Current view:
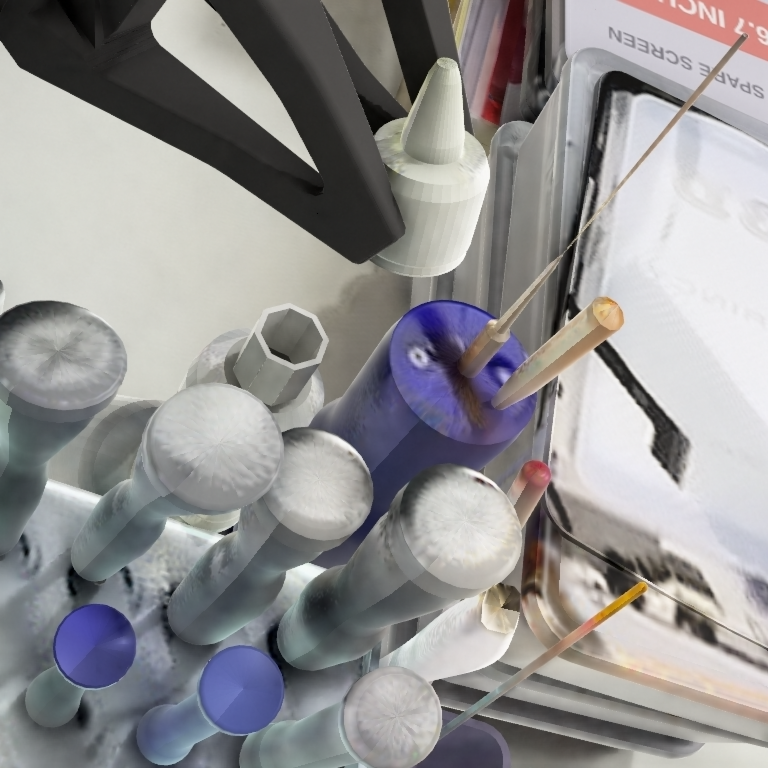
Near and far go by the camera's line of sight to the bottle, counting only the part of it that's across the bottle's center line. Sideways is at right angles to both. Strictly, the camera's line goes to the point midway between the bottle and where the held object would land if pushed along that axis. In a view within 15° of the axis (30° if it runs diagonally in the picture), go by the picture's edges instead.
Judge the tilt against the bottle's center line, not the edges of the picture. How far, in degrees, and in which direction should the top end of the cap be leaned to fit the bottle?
15.8° to the right
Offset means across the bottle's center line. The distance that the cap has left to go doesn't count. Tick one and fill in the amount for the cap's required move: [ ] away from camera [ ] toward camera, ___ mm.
Away from camera, 5 mm
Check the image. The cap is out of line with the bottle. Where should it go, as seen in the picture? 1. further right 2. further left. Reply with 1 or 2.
2
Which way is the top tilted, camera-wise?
Away from the camera.
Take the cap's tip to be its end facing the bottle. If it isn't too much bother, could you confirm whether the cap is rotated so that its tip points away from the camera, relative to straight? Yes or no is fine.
No
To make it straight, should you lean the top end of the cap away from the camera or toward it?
toward
